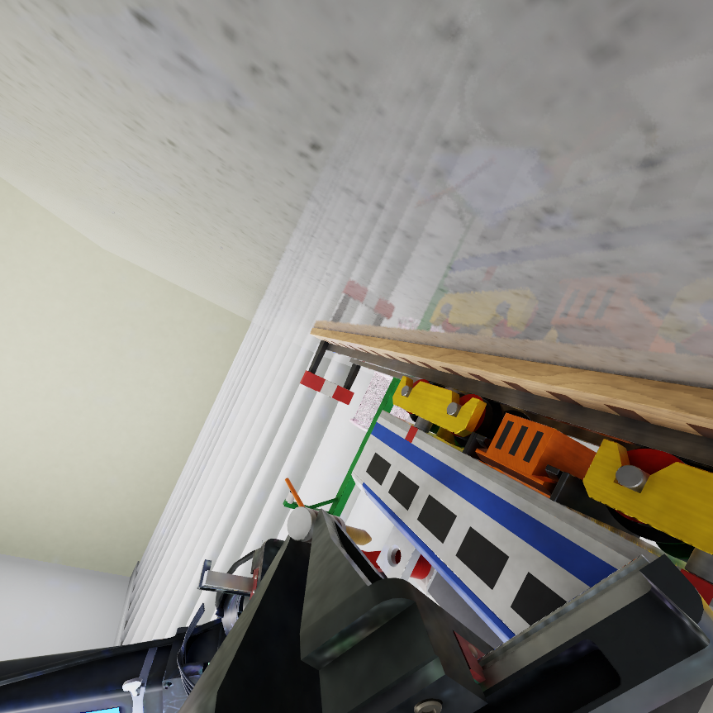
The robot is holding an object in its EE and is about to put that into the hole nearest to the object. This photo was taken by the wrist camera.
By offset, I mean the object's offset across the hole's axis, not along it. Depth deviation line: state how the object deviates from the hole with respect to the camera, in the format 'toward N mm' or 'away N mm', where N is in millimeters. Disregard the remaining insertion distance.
away 1.9 mm
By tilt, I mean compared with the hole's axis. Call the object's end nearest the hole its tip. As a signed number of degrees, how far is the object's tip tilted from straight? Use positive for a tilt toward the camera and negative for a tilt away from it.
-23°
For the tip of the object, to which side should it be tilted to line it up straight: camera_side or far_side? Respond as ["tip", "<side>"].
["tip", "camera_side"]
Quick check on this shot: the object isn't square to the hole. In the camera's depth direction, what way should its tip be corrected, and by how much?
Toward the camera, 23°
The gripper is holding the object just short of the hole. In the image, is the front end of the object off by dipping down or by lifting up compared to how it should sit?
up
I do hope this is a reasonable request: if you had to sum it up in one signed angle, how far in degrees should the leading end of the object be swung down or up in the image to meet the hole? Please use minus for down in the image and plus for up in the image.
-2°
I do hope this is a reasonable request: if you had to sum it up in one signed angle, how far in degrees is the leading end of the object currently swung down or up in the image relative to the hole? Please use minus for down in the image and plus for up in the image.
+2°
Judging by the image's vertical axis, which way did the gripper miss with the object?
Up
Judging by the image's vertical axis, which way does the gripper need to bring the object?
Down
